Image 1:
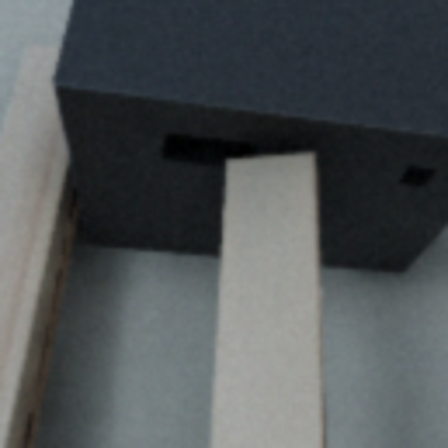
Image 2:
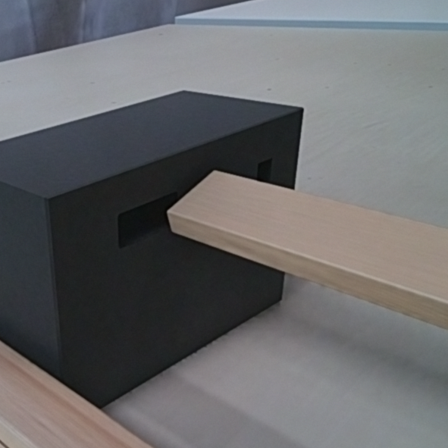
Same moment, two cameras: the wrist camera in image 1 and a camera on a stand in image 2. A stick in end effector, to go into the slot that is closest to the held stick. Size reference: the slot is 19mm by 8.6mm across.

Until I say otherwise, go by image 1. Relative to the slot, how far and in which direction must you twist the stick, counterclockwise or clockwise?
Twist it 19° clockwise.

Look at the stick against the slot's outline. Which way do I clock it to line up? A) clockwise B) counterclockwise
A

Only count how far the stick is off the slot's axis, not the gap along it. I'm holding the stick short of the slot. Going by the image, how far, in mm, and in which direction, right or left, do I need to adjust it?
12.0 mm, left

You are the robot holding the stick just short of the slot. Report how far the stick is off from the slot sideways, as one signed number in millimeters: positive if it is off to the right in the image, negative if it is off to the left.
+12.0 mm

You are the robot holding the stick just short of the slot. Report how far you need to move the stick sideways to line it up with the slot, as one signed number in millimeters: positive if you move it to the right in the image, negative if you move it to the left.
-12.0 mm
